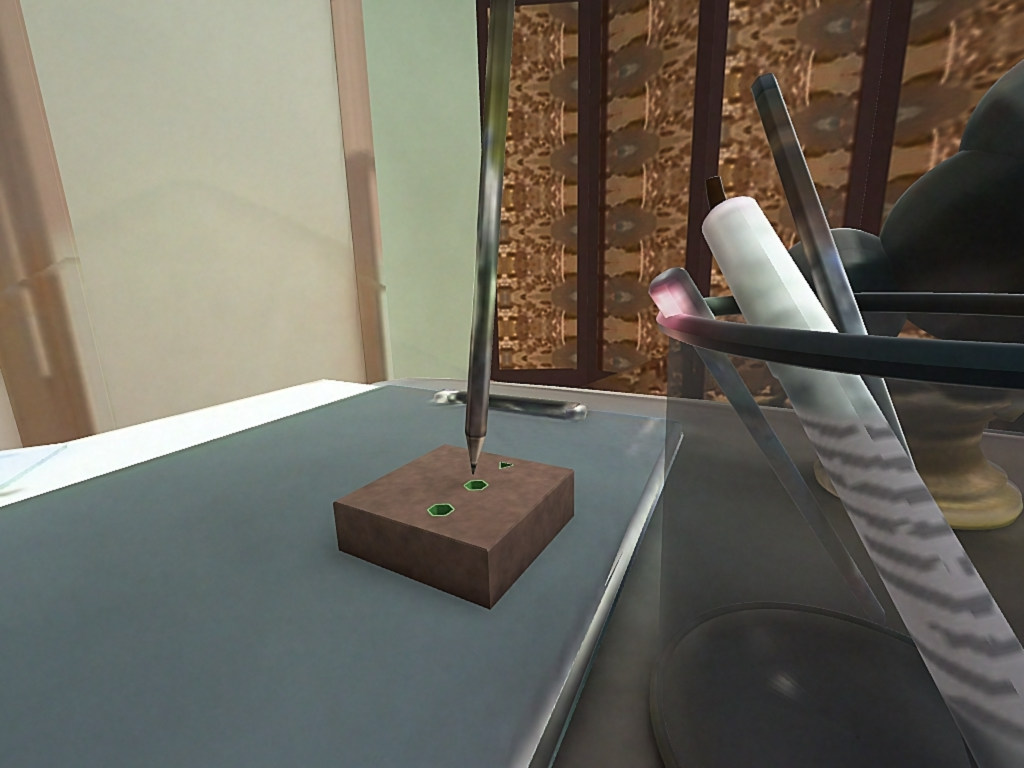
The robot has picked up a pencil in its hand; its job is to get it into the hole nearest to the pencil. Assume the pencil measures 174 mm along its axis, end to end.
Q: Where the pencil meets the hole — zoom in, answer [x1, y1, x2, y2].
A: [400, 420, 530, 550]
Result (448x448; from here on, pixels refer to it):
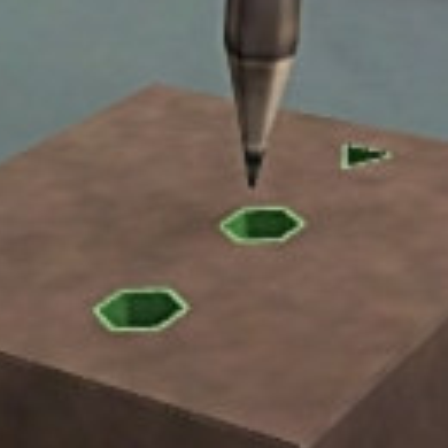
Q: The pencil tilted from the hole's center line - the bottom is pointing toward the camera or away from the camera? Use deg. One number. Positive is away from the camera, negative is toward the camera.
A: -5
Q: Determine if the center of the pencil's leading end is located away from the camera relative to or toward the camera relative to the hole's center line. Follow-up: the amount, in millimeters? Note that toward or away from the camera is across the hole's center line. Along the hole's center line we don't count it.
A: 2.4 mm toward
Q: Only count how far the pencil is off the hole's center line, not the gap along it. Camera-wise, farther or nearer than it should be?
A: Nearer
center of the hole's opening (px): (261, 224)
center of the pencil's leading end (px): (251, 187)
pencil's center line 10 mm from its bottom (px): (257, 89)
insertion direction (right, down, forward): [0.03, 0.97, 0.23]
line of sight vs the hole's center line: 65°
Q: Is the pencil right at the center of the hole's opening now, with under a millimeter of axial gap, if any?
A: no
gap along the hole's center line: 5.2 mm
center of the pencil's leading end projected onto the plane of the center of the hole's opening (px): (254, 235)
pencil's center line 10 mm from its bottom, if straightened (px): (247, 92)
